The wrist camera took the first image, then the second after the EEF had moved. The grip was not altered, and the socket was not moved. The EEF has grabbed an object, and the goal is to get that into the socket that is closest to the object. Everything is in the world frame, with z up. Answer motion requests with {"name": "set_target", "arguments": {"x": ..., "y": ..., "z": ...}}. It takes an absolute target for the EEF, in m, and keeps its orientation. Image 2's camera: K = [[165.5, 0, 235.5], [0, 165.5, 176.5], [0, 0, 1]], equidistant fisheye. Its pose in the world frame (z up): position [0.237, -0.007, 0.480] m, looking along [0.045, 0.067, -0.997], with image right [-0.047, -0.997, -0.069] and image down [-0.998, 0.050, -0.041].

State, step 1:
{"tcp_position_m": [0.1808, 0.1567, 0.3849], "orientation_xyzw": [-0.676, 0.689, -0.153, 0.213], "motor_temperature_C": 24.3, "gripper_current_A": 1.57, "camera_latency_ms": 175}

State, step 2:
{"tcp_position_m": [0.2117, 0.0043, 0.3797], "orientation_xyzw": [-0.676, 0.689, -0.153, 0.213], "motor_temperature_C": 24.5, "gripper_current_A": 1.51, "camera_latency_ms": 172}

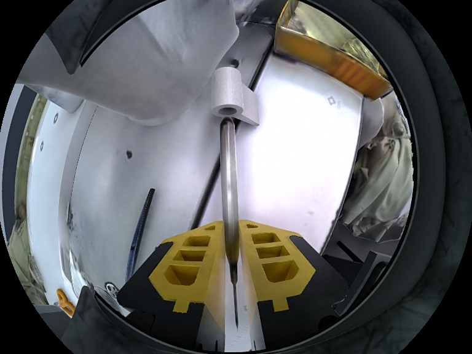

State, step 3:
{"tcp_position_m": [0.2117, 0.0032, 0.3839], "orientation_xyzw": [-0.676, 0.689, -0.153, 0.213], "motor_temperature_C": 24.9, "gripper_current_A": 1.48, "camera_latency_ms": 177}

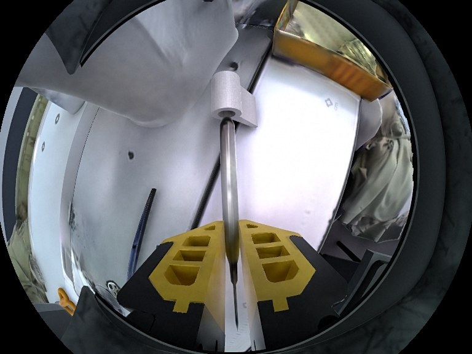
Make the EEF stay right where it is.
{"name": "set_target", "arguments": {"x": 0.2117, "y": 0.0032, "z": 0.3839}}
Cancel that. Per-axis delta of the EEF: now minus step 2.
[0.0000, -0.0011, 0.0042]
